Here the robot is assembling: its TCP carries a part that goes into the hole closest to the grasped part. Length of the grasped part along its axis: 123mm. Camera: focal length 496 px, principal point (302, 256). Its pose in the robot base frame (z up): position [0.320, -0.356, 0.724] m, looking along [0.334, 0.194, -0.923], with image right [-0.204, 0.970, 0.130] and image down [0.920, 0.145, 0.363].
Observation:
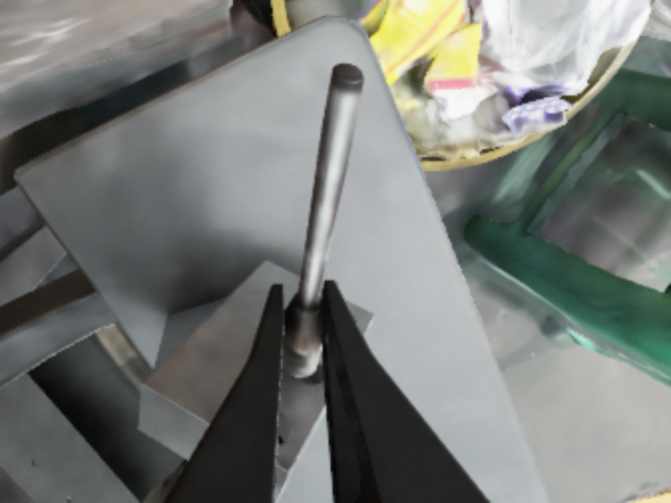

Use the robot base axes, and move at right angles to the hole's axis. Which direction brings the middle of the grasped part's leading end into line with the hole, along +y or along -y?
+y
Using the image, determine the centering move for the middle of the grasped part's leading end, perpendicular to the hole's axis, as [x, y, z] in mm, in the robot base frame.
[0.1, 4.1, 0.4]
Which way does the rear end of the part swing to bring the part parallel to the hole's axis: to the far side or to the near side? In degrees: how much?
21° to the far side
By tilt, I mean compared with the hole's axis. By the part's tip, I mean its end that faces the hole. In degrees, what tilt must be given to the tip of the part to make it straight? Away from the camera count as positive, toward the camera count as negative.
-21°
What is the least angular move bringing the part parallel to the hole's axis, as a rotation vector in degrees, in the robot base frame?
[-3, -19, -9]
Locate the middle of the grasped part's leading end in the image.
(296, 360)
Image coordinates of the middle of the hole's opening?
(305, 368)
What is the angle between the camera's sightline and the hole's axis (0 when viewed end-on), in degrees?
41
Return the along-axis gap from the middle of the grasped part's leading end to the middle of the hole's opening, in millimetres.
4
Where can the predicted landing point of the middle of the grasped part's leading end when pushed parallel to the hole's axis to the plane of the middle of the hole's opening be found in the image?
(294, 366)
